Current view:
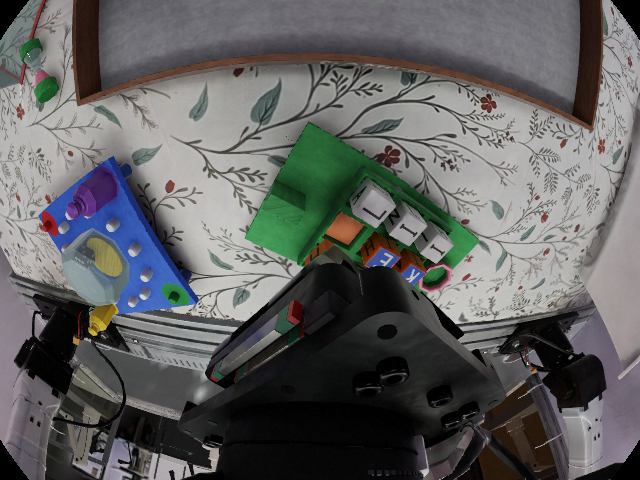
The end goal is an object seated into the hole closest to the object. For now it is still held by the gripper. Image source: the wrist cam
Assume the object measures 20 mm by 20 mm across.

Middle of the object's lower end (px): (326, 257)
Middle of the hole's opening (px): (345, 232)
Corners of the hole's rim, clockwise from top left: (340, 211), (368, 227), (349, 250), (321, 237)
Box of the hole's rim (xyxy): [321, 211, 368, 250]
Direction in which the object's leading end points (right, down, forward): [-0.02, -0.50, 0.86]
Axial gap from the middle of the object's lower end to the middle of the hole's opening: 25.8 mm
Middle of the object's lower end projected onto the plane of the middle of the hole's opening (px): (325, 234)
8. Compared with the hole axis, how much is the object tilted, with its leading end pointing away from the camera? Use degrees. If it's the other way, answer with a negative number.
4.1
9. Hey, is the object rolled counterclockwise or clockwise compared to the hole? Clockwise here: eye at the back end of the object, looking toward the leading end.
Clockwise
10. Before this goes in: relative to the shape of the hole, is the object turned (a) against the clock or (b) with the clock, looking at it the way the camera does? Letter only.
b
